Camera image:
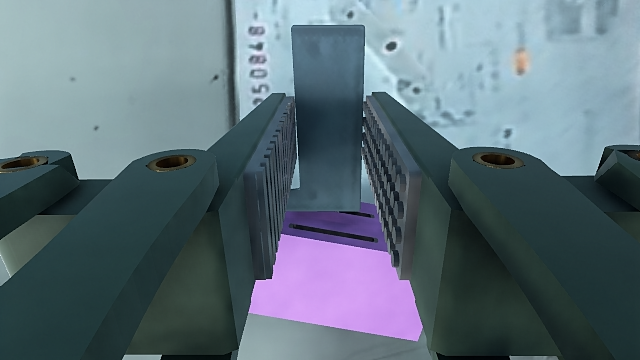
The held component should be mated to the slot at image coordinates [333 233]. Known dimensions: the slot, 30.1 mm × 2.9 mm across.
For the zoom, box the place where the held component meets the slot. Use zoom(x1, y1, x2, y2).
zoom(130, 0, 460, 330)
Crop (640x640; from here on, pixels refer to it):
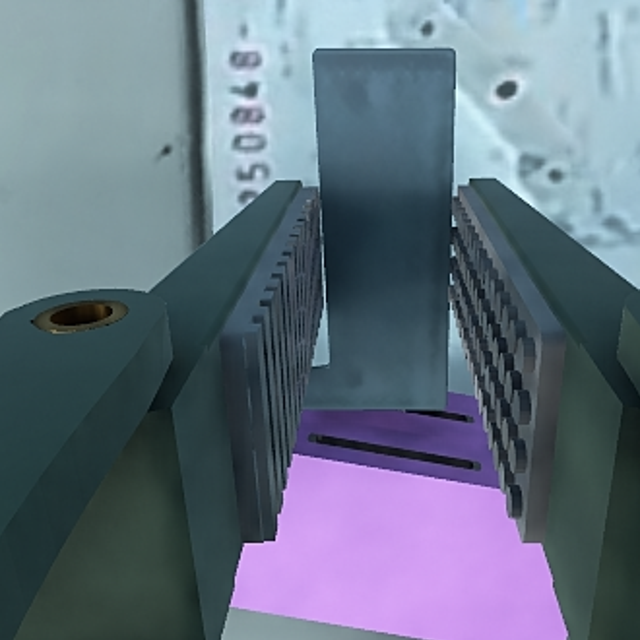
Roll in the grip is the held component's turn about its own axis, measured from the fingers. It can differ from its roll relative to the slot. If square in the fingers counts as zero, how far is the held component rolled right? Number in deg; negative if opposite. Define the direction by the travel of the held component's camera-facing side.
0
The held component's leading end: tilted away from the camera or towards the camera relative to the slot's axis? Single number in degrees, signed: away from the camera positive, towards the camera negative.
0
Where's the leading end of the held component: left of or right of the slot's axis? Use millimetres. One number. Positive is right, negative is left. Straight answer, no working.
-5.7
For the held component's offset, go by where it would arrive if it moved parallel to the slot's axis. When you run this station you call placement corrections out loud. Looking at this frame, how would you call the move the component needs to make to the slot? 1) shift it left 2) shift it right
2
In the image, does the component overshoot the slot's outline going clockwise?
No.
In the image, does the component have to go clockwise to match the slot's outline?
Yes.
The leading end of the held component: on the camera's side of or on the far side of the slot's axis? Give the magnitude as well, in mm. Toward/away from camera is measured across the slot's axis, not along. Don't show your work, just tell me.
6.9 mm to the far side
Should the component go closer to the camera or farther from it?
Closer
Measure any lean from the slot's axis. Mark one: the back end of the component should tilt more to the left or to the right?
right
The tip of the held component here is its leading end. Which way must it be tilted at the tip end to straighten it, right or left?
left
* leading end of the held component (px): [372, 410]
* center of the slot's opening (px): [394, 451]
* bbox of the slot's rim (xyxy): [315, 434, 474, 469]
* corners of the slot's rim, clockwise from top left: [317, 434], [472, 461], [474, 469], [315, 442]
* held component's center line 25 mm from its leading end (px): [375, 288]
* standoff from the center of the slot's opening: 4.1 mm
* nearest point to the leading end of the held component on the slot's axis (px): [398, 433]
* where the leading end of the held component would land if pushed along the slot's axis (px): [369, 427]
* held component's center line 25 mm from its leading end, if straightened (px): [395, 290]
